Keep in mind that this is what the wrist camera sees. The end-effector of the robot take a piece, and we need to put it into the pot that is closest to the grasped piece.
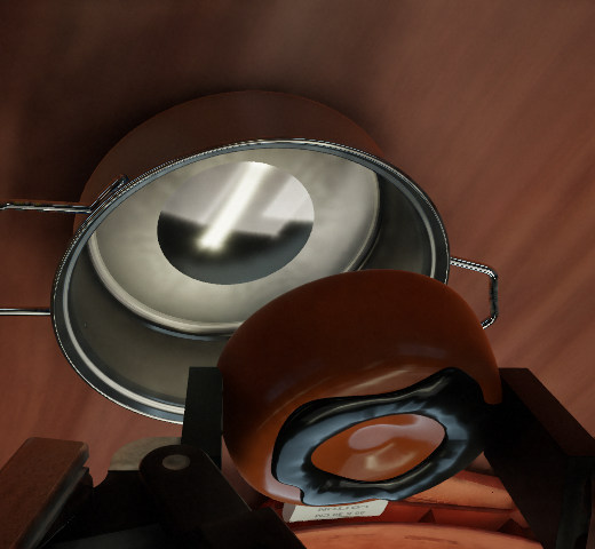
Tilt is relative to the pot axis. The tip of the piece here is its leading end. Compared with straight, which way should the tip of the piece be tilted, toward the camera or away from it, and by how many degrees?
Away from the camera, 4°
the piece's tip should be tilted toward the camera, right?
no
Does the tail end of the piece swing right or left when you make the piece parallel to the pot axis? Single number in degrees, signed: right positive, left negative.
0
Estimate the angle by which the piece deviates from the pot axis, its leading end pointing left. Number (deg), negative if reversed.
0
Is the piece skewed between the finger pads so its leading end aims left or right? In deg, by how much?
9° left
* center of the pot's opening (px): (254, 308)
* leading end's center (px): (340, 351)
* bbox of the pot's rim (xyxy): [56, 144, 442, 423]
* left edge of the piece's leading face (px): (219, 384)
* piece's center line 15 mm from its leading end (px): (359, 407)
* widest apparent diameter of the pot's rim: 393 px
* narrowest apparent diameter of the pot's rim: 271 px
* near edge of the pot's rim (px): (204, 154)
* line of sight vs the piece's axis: 56°
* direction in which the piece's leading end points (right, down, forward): [-0.16, -0.73, 0.67]
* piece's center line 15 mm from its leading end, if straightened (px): (358, 404)
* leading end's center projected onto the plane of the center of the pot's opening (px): (320, 289)
